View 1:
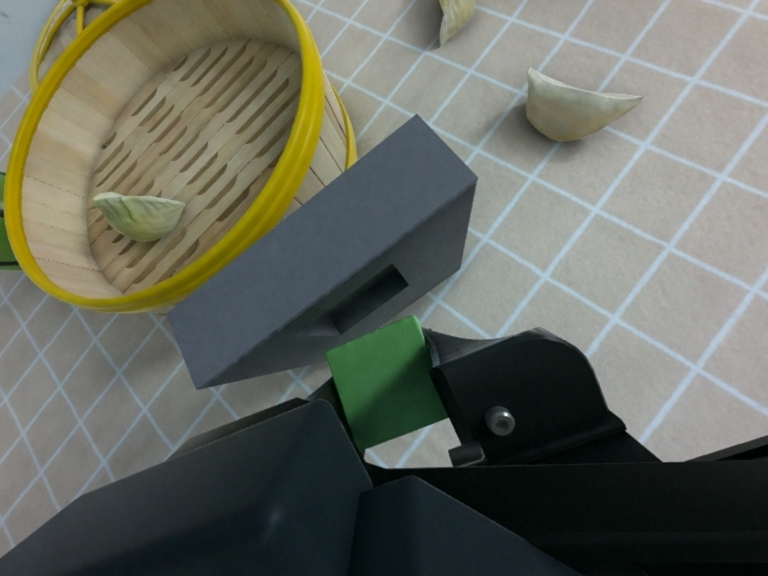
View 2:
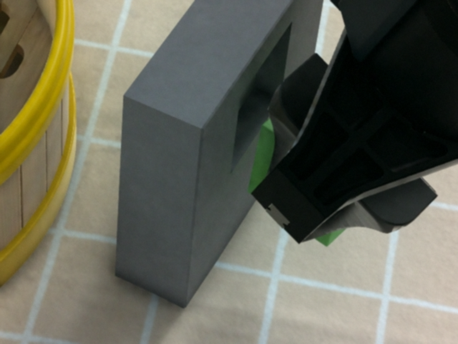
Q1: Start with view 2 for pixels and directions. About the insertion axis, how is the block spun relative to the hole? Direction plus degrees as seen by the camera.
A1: CW 2°
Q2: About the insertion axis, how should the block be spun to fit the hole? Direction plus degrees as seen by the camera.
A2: CCW 2°
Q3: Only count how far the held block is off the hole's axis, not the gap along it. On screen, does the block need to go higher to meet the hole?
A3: Yes
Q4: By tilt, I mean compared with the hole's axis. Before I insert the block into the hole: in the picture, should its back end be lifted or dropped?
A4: Lifted
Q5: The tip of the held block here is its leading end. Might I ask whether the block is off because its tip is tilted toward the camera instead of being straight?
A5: No
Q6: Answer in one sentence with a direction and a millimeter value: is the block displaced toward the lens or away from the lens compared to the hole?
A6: It is displaced 5.2 mm away from the lens.
